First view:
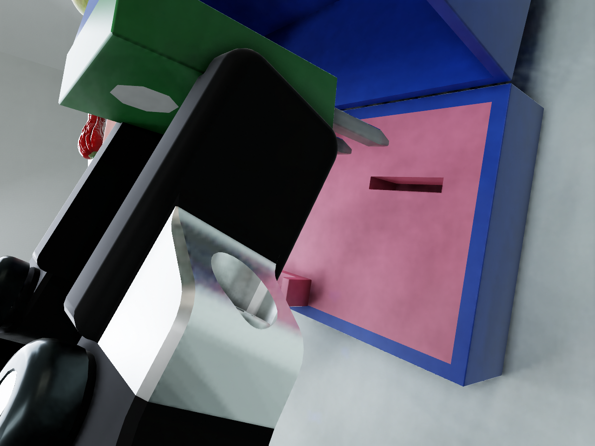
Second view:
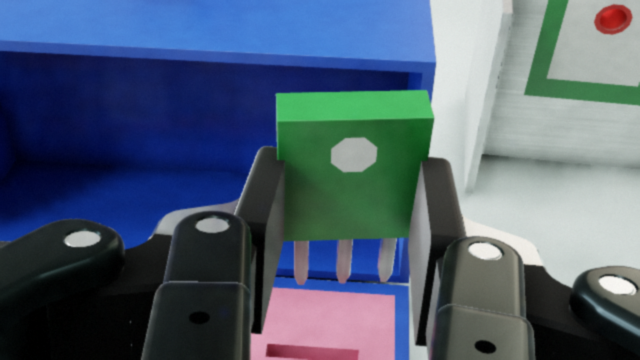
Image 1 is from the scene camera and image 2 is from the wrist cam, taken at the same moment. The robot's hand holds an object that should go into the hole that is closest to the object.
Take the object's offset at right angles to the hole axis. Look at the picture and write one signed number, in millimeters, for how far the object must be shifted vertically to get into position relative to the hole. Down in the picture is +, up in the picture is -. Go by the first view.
+3.8 mm
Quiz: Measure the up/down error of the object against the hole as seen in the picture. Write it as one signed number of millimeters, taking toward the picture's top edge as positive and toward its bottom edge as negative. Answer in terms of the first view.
+3.8 mm
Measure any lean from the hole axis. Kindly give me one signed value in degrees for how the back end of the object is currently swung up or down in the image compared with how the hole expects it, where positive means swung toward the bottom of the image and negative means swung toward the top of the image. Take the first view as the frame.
-3°
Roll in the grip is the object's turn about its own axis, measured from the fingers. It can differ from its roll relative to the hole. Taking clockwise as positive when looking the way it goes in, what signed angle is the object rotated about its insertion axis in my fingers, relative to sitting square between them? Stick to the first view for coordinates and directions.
-9°
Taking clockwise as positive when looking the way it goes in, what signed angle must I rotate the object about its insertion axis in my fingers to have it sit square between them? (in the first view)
9°
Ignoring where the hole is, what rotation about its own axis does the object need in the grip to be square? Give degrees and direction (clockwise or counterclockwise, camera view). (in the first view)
9° clockwise
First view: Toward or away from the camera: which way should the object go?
Away from the camera
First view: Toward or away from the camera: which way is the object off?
Toward the camera
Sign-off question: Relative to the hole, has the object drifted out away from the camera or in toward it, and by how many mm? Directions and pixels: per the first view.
In toward the camera, 6.3 mm
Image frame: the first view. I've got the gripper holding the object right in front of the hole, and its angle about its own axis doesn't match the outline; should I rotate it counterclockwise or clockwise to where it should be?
Rotate it 8° clockwise.
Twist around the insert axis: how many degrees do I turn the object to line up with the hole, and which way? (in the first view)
8°, clockwise
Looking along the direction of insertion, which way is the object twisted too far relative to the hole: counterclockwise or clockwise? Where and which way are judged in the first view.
counterclockwise
